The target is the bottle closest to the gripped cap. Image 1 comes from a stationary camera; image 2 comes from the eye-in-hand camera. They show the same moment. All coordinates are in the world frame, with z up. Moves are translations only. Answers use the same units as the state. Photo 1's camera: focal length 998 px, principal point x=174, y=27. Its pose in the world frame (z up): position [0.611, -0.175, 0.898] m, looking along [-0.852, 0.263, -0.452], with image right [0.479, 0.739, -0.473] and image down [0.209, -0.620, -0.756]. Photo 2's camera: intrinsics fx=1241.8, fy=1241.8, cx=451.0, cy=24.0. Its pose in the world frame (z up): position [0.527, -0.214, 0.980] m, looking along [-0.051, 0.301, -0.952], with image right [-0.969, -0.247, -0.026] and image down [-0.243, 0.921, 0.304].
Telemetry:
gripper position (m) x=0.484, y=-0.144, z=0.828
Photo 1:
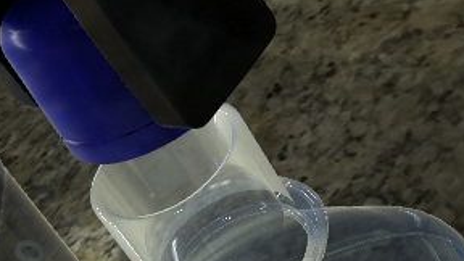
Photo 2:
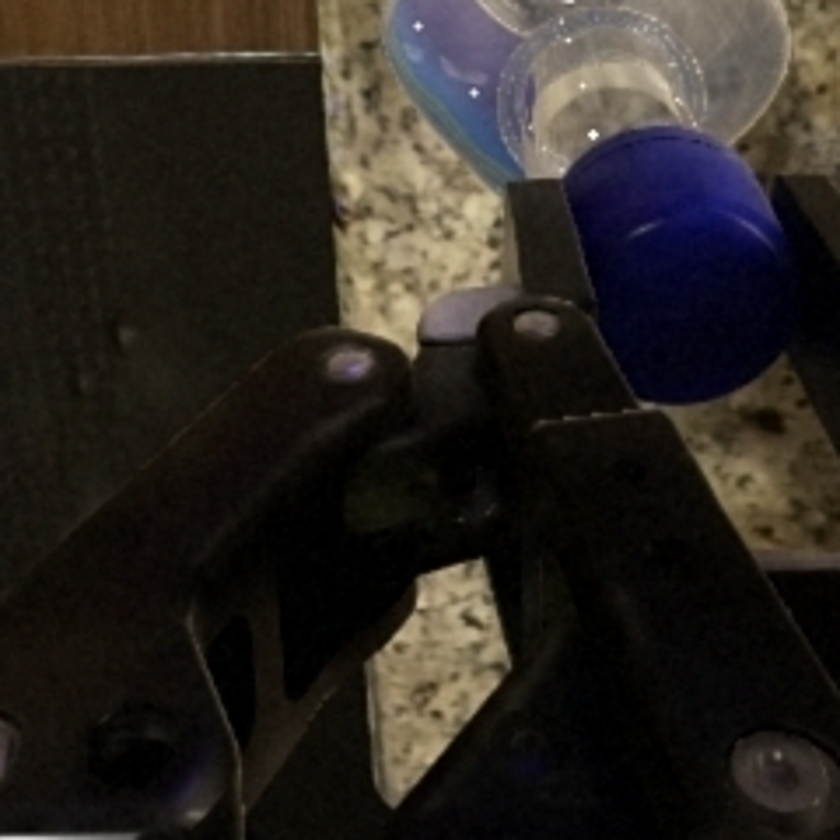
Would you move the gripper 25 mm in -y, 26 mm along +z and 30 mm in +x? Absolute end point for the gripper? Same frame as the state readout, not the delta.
x=0.514, y=-0.169, z=0.854
